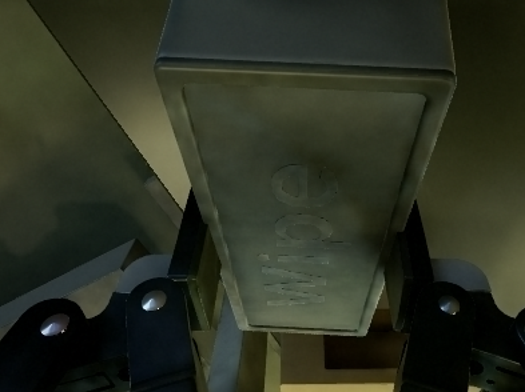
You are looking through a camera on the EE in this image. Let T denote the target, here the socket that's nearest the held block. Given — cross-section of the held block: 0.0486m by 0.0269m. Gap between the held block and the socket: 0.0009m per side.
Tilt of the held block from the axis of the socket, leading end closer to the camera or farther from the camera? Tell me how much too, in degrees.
farther, 4°
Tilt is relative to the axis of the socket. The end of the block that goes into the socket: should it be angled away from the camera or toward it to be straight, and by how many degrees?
Toward the camera, 4°
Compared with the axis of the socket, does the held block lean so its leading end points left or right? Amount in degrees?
left, 1°
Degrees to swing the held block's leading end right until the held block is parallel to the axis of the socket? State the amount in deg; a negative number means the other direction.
1
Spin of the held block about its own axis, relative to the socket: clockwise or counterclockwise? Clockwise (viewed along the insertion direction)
clockwise
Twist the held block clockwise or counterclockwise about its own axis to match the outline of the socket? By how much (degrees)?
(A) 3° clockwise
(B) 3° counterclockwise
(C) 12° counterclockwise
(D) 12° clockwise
B
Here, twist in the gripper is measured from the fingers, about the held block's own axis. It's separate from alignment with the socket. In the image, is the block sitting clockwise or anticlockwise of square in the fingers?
clockwise
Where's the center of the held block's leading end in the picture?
(304, 301)
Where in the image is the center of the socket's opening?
(379, 337)
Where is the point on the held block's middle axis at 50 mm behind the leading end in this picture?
(305, 238)
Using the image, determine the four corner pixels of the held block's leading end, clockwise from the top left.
(246, 268), (365, 274), (365, 337), (238, 330)
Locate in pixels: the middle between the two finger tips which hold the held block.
(303, 199)
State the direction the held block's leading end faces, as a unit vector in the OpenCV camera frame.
[-0.01, 0.47, 0.88]
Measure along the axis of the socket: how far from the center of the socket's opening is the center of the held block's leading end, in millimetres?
32.6 mm
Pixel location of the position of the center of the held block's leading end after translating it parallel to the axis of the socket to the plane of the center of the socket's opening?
(304, 334)
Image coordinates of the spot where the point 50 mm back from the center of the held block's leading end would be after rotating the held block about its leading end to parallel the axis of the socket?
(303, 228)
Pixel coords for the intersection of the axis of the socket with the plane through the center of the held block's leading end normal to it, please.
(390, 305)
